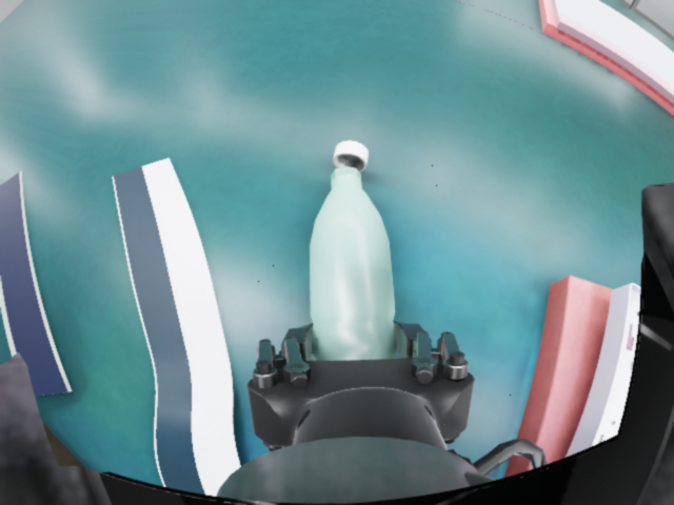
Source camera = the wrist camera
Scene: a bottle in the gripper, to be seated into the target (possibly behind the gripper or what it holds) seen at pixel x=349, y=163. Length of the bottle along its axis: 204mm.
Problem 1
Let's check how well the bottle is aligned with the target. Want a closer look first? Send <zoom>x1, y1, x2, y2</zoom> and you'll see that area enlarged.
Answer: <zoom>230, 60, 410, 240</zoom>
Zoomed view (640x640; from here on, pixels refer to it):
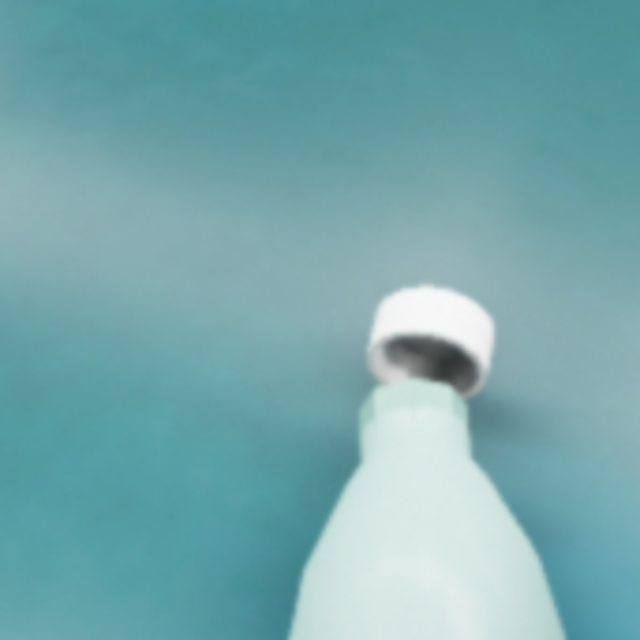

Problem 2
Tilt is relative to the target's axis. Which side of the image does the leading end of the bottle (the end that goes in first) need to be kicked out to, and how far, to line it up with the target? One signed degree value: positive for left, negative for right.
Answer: -13°

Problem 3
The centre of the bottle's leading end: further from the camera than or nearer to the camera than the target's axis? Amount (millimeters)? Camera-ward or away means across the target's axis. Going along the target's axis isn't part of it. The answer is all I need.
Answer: nearer, 8.3 mm

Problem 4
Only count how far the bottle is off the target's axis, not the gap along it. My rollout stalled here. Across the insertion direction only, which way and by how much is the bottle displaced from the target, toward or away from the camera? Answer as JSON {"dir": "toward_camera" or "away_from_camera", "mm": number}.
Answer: {"dir": "toward_camera", "mm": 8.3}

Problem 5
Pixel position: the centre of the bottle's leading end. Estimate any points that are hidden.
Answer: [413, 408]

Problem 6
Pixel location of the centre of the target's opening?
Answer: [426, 368]

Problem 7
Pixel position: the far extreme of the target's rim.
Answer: [420, 396]

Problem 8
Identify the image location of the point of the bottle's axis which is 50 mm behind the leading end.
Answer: [423, 600]

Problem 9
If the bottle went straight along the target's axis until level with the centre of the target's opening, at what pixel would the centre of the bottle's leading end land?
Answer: [426, 348]

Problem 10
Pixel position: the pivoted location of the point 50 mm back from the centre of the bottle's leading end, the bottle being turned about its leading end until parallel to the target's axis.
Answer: [372, 598]
